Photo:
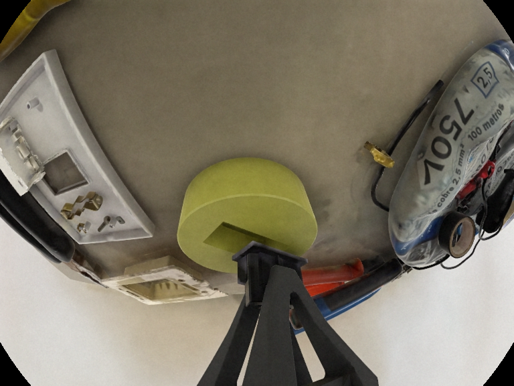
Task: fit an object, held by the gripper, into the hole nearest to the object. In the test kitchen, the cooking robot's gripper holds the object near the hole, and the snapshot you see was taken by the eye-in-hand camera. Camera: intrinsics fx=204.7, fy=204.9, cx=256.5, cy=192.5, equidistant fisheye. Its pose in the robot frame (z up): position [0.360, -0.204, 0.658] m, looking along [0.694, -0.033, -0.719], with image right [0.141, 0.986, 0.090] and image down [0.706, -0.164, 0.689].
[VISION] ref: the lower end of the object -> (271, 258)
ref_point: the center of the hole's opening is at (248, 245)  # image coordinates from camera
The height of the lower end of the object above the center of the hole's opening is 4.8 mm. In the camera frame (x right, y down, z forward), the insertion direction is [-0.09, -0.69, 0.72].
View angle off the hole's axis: 58 degrees
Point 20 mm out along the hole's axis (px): (251, 280)
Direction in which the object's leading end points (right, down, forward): [-0.08, -0.68, 0.72]
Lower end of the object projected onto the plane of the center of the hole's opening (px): (270, 251)
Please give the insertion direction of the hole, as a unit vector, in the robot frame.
[0.00, 0.00, -1.00]
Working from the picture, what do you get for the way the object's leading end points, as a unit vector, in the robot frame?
[0.01, 0.01, -1.00]
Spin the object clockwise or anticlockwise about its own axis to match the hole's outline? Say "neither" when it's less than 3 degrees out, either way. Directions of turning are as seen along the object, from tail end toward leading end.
neither
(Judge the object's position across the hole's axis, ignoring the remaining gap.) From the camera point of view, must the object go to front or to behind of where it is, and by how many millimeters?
To front, 9 mm
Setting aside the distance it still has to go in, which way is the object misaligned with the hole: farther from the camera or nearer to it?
Farther
